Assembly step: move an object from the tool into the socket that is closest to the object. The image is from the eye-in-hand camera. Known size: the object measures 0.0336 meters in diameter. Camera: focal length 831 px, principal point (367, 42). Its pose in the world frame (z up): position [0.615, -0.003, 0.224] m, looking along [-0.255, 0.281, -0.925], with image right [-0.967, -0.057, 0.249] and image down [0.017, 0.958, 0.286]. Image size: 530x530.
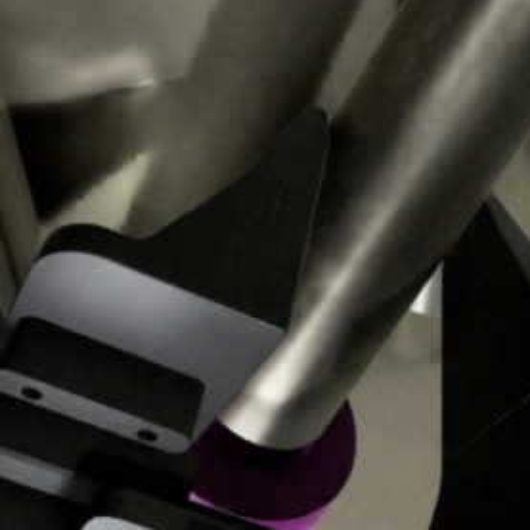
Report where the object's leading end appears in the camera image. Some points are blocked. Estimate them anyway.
(260, 385)

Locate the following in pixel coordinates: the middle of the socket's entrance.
(250, 399)

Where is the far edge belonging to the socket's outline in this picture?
(278, 354)

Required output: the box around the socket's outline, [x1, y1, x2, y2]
[178, 338, 317, 470]

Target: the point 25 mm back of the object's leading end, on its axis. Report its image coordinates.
(313, 303)

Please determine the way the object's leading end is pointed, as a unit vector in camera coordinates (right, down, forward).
[-0.49, 0.82, 0.30]

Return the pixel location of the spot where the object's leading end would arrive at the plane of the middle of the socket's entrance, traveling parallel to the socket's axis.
(245, 408)

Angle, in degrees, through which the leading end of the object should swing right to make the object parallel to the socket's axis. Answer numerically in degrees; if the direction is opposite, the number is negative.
0

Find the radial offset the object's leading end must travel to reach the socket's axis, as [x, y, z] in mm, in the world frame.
[-1.3, 0.0, -2.5]

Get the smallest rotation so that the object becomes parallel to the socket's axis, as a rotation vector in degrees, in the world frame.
[-2, 1, 2]

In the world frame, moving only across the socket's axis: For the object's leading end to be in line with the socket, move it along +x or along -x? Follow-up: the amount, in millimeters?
1 mm -x

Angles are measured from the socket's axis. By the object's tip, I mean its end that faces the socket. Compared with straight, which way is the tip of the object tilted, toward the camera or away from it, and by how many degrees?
Toward the camera, 3°

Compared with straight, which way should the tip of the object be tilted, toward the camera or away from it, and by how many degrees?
Away from the camera, 3°

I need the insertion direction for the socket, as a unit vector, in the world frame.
[0.38, 0.90, -0.21]

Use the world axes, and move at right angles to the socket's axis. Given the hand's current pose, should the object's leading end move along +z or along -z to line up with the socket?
-z

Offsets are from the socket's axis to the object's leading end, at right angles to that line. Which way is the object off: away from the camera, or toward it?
toward
